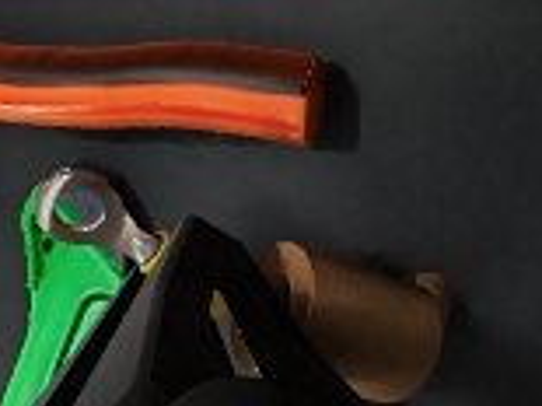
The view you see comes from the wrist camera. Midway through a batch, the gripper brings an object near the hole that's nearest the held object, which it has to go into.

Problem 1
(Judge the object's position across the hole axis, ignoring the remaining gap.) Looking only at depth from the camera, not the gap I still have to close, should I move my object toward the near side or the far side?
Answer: Toward the near side.
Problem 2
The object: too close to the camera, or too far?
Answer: Too far
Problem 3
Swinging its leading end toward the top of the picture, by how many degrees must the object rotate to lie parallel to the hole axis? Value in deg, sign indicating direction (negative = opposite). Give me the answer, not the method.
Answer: 9
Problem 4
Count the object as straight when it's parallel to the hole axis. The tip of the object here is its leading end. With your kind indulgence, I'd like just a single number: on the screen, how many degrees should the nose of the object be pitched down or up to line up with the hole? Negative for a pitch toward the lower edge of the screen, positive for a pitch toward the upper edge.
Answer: +9°
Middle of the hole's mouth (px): [268, 306]
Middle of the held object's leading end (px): [225, 291]
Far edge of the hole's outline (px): [250, 301]
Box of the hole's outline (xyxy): [246, 271, 291, 342]
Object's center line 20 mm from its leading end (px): [147, 248]
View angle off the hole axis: 58 deg
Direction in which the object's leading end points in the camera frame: [0.76, 0.56, 0.32]
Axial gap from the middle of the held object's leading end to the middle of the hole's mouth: 9 mm
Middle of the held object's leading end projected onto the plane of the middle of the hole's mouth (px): [262, 302]
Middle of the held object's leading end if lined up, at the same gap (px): [230, 295]
